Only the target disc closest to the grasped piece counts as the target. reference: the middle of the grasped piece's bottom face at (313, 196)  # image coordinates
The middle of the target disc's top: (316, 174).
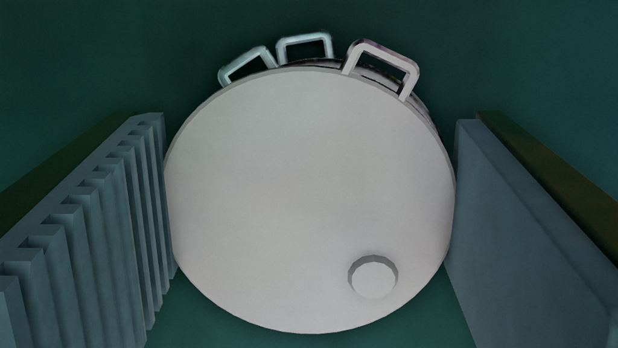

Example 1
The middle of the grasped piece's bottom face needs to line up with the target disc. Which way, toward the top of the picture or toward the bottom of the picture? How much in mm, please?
0 mm
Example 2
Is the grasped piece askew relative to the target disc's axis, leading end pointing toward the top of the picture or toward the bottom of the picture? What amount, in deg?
up, 11°
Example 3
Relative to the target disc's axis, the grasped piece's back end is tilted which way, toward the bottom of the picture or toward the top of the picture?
down
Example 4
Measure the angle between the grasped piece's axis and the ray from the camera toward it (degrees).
26°
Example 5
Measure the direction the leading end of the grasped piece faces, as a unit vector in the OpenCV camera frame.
[0.04, -0.41, 0.91]
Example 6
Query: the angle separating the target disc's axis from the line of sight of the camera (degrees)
13°
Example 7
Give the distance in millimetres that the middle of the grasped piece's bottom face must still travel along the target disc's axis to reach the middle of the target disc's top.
Unclear when looking along the axis: probably 8 to 19 mm. A look from the side would settle it.
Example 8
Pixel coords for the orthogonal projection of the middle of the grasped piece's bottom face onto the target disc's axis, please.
(315, 198)
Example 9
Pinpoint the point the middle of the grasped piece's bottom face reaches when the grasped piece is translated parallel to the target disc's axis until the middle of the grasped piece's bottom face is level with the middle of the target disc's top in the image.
(314, 173)
